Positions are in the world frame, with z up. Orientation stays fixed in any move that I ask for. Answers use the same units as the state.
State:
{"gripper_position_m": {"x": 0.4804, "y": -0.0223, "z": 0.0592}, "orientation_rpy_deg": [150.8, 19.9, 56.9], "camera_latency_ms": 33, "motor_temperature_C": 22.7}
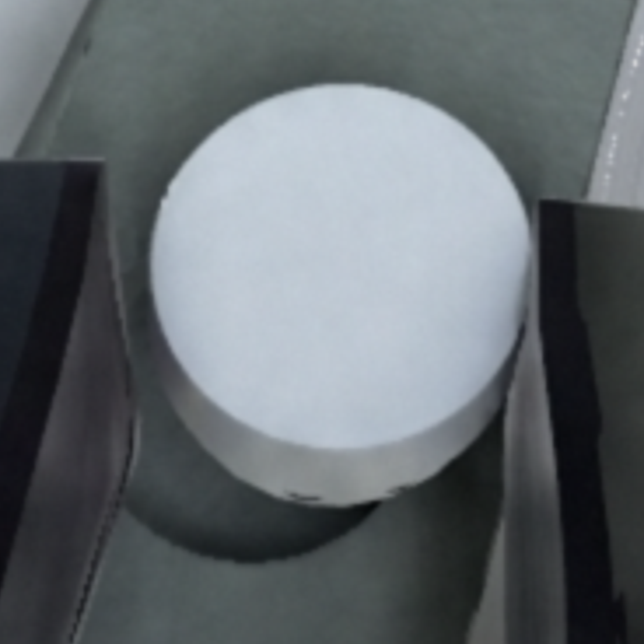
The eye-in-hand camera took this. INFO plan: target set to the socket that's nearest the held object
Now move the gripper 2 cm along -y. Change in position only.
{"x": 0.0000, "y": -0.0200, "z": 0.0000}
